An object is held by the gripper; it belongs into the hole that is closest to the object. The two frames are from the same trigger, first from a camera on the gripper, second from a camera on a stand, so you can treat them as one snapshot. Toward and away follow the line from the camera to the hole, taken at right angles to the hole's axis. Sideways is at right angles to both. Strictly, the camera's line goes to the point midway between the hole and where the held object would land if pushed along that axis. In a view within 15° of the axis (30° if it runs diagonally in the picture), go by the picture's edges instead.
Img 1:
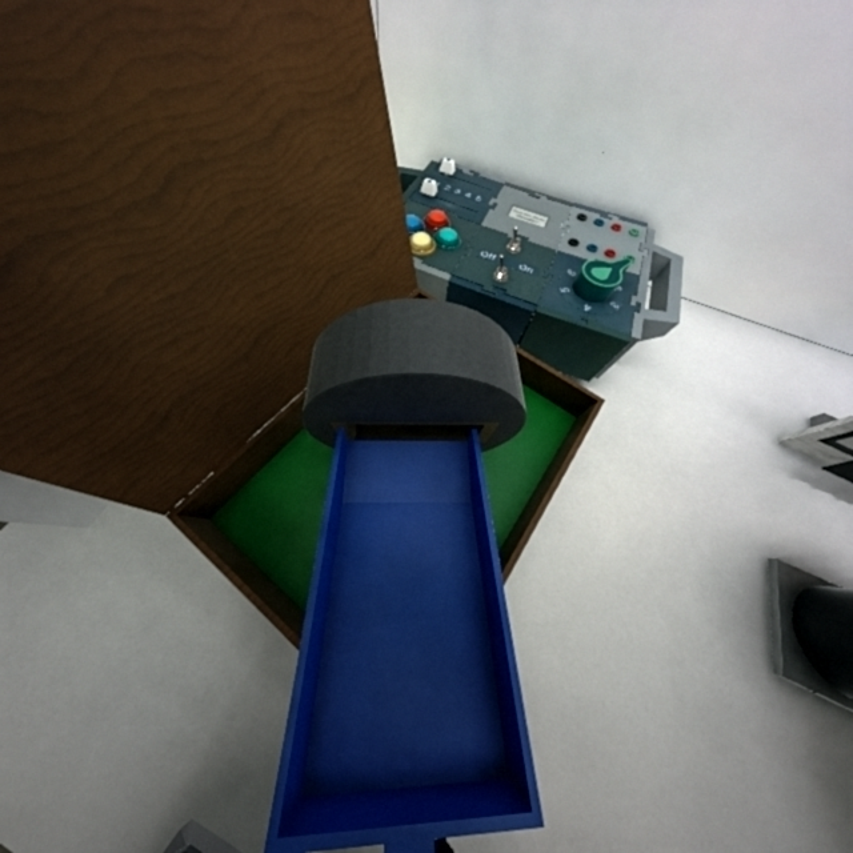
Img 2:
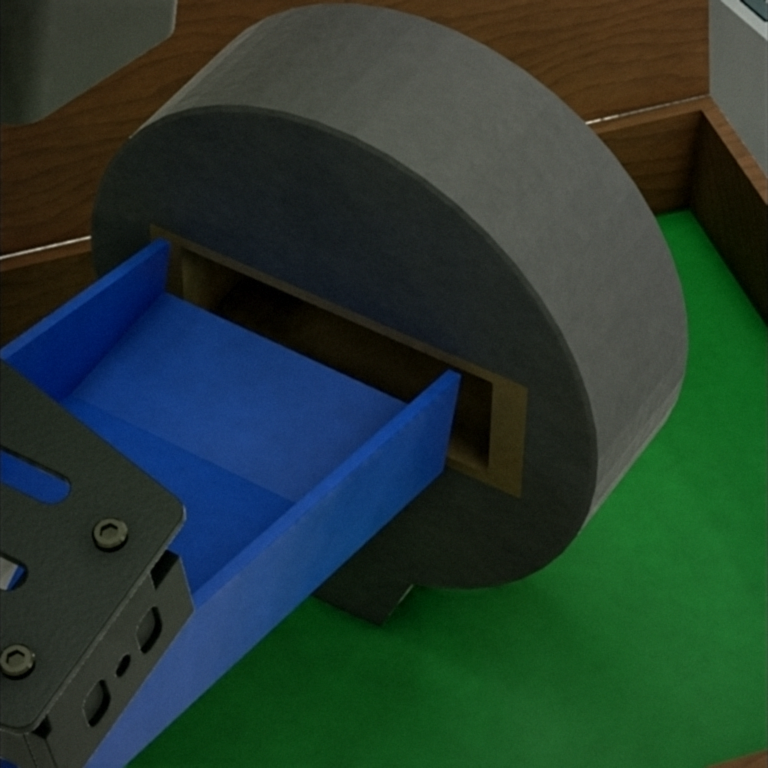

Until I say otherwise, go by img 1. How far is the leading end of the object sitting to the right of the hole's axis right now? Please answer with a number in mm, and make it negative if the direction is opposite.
-4.6

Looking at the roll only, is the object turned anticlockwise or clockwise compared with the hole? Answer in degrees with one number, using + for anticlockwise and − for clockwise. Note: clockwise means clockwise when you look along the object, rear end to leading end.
-1

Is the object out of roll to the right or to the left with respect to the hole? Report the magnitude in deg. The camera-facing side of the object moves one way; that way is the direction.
1° right

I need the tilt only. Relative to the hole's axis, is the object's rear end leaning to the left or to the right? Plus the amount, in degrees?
0°

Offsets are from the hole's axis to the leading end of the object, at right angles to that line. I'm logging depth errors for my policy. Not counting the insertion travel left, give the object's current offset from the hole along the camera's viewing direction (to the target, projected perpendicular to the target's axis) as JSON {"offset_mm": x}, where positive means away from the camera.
{"offset_mm": -5.1}

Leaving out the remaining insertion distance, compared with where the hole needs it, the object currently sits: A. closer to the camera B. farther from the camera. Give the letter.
A

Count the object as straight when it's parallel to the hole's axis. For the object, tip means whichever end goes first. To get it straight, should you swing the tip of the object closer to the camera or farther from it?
closer

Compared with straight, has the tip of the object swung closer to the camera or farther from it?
farther
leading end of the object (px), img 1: [408, 440]
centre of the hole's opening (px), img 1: [415, 433]
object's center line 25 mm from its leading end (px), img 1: [408, 478]
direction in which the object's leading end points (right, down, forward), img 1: [-0.04, -0.82, 0.58]
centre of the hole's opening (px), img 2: [333, 359]
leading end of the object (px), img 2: [299, 353]
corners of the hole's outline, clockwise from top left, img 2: [181, 246], [493, 382], [488, 474], [185, 338]
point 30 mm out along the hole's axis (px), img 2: [258, 442]
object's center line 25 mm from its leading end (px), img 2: [237, 403]
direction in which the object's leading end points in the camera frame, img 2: [0.51, -0.43, 0.75]
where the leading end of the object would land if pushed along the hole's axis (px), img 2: [315, 335]
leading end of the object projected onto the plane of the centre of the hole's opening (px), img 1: [408, 430]

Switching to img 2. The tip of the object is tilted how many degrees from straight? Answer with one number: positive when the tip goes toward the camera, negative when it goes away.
-11°

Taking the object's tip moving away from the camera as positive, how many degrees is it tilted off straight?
11°
